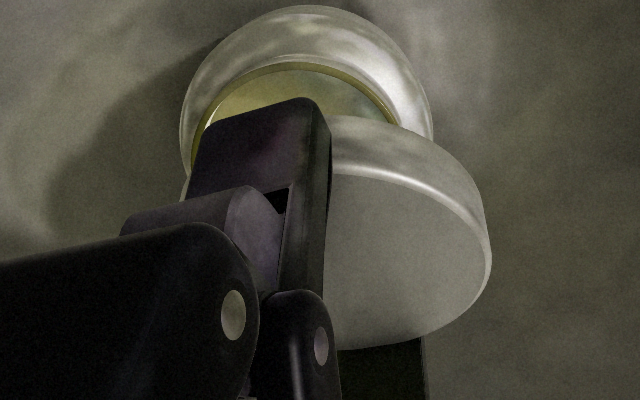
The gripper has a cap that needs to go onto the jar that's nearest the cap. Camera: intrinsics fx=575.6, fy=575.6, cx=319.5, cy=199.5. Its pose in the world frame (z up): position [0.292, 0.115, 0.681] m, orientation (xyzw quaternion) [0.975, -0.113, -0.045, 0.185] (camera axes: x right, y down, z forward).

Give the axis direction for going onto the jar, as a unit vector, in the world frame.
[0.00, 0.00, -1.00]

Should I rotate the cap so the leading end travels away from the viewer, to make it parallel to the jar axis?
Yes

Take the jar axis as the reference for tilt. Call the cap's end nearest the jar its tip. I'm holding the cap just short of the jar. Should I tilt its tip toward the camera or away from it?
Away from the camera.

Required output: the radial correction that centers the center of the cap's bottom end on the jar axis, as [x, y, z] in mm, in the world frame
[-9.3, 2.6, 0.0]

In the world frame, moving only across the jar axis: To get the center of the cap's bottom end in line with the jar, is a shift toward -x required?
Yes

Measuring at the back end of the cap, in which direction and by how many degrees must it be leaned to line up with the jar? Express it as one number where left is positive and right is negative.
+4°

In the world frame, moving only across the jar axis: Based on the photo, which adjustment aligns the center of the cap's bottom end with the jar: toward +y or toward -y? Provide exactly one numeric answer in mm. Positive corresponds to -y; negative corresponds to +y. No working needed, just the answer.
-3

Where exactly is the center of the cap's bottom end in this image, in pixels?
(330, 228)

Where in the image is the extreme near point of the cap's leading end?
(359, 115)

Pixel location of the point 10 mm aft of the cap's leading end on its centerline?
(328, 266)

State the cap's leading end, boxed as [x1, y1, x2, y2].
[180, 113, 481, 305]

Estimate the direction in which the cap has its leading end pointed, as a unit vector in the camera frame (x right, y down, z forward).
[0.04, -0.75, 0.66]

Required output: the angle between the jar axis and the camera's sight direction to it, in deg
20

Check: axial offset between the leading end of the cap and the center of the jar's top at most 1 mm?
No

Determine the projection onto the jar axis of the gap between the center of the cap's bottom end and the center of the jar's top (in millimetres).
34

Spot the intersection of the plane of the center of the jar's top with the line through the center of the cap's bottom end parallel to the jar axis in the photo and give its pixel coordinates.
(333, 175)

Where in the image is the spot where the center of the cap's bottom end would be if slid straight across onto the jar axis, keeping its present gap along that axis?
(285, 226)
